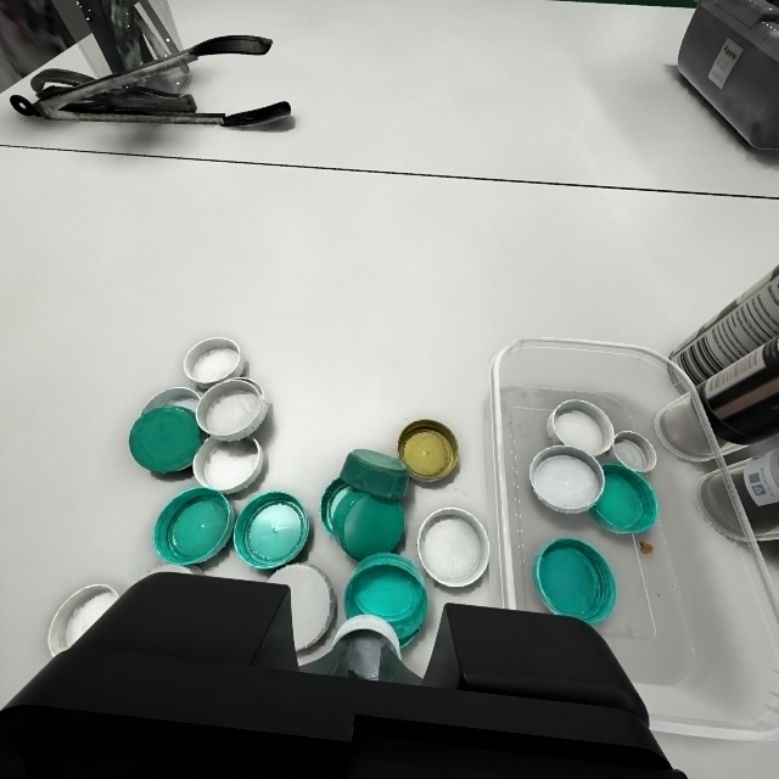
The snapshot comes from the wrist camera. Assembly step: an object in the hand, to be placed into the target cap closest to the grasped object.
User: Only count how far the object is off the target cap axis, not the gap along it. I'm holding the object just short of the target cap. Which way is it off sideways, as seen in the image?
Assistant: Left.

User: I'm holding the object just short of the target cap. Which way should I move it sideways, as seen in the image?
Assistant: Right.

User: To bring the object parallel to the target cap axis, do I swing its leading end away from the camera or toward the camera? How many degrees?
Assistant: 8 deg toward

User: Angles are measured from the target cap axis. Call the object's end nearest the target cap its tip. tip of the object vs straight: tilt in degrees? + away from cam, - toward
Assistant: +8°

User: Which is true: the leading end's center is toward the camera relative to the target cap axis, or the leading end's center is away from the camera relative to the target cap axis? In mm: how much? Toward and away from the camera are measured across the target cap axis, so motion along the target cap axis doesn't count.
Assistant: 2.7 mm toward

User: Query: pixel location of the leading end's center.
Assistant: (366, 644)

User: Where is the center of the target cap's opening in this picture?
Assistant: (385, 603)

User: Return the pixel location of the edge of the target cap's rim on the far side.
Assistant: (380, 639)

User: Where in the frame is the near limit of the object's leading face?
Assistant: (370, 612)

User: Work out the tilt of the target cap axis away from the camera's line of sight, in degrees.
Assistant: 39

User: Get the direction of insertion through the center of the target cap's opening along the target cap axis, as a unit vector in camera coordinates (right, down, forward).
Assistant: [0.06, -0.11, 0.99]

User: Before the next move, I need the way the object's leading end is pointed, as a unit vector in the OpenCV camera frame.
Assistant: [0.04, 0.02, 1.00]

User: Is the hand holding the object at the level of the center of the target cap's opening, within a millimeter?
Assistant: no

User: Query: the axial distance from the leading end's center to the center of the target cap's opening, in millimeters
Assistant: 27.3

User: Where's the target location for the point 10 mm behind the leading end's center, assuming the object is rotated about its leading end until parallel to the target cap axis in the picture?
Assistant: (363, 667)

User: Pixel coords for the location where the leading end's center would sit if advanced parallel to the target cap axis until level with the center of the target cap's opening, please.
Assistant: (373, 596)

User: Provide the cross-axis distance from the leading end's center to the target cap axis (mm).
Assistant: 6.4
